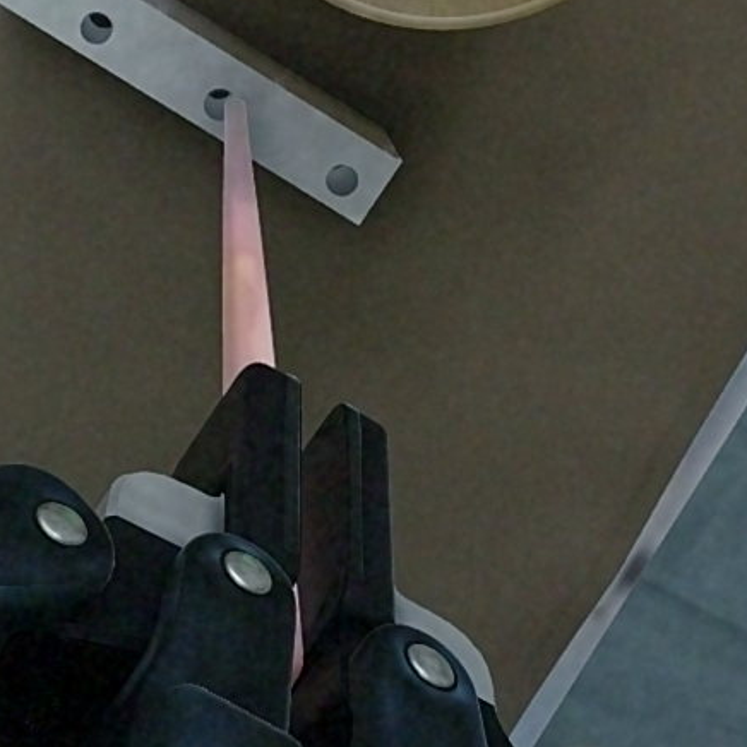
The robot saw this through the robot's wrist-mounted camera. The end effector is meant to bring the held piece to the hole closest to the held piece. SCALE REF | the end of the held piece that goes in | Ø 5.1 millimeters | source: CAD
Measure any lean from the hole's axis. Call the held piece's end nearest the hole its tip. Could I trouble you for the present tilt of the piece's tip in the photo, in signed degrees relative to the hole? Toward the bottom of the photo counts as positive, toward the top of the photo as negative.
-4°
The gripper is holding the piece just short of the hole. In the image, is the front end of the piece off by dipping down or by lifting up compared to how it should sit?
up
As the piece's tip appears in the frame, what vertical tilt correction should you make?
Tip tilted down
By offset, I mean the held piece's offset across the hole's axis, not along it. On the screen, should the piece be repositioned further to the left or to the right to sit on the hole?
It should be repositioned further to the left.
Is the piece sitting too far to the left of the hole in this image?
No
